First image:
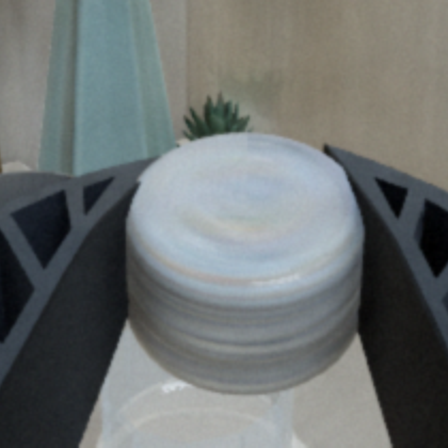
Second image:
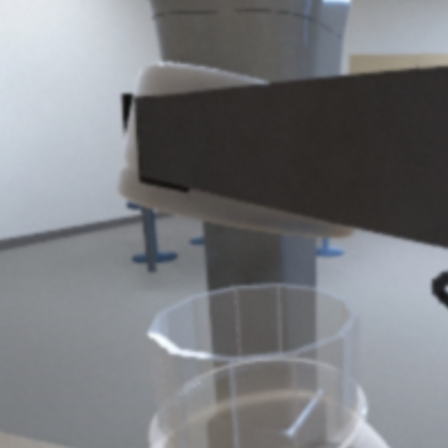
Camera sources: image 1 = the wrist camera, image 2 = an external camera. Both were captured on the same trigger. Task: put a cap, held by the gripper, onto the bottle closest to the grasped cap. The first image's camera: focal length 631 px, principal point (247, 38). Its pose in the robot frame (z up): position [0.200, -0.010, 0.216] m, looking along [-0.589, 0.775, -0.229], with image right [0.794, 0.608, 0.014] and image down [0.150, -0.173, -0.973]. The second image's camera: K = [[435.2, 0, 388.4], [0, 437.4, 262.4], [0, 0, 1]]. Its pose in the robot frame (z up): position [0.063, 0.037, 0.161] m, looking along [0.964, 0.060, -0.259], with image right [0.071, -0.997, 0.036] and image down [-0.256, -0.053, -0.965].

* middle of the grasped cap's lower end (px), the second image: (246, 214)
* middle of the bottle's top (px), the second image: (260, 314)
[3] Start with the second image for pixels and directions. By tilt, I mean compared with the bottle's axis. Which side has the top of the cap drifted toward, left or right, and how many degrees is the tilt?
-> Right, 11°
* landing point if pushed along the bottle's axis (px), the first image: (243, 370)
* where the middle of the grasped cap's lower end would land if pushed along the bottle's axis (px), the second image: (250, 299)
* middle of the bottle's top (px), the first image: (196, 367)
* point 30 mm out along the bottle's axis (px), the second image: (253, 139)
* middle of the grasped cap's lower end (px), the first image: (244, 289)
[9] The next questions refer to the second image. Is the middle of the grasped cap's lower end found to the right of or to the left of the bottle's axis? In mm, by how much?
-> left, 2 mm
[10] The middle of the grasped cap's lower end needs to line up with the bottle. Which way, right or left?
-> right
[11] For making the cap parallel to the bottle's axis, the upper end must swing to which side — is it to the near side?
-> yes
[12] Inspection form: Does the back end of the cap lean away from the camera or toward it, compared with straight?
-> The back end leans 3° away from the camera.
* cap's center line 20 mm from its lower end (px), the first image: (246, 198)
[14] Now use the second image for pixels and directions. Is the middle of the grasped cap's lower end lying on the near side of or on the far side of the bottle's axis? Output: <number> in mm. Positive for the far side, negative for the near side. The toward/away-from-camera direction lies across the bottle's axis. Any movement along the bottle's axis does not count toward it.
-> 8
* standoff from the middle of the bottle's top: 17 mm
